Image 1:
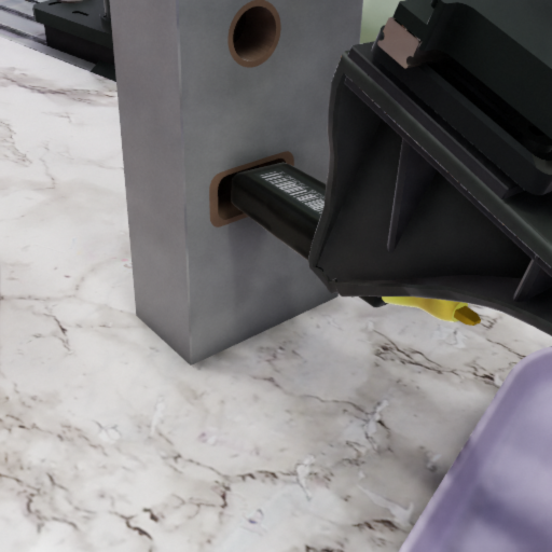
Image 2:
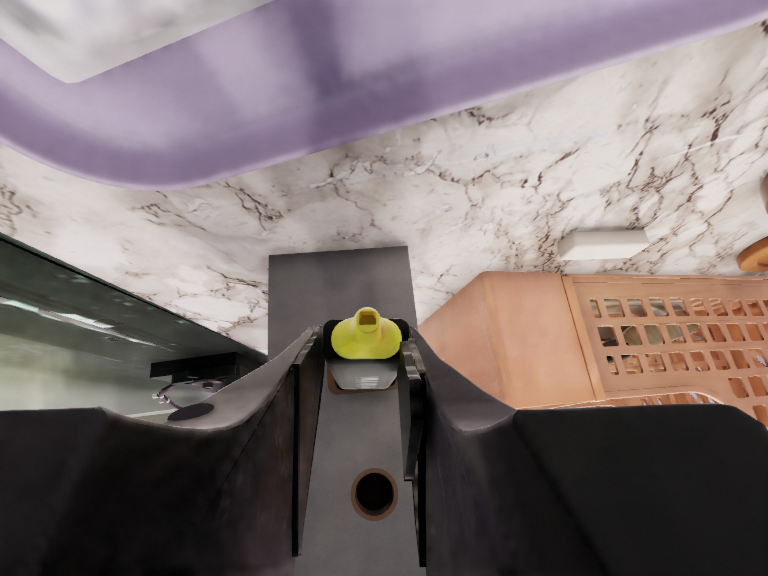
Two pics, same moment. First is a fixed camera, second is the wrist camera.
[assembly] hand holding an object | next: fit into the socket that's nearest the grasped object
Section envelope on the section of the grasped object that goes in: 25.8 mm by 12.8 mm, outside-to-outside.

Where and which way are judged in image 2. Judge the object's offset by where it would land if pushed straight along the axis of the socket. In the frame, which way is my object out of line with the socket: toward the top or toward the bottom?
bottom

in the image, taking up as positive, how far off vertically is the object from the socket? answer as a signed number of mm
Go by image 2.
-3 mm

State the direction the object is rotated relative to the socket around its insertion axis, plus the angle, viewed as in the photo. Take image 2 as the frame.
clockwise, 4°

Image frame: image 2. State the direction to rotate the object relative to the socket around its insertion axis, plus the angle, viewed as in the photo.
counterclockwise, 4°

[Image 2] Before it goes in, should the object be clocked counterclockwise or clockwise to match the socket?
counterclockwise
